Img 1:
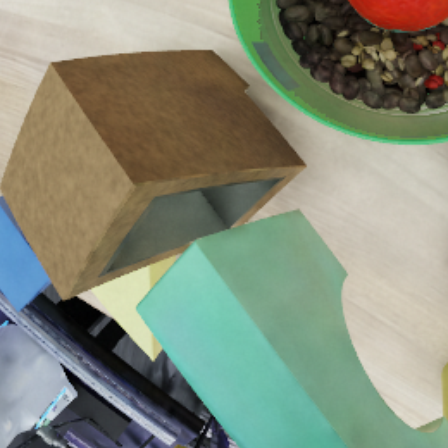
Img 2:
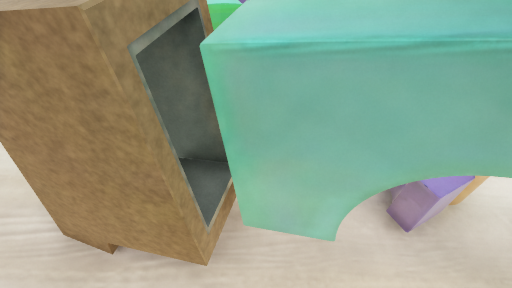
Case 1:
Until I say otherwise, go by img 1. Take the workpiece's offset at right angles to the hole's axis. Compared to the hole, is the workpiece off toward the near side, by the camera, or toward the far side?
Toward the near side, 2.9 mm.
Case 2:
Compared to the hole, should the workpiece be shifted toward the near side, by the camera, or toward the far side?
Toward the far side, 2.9 mm.
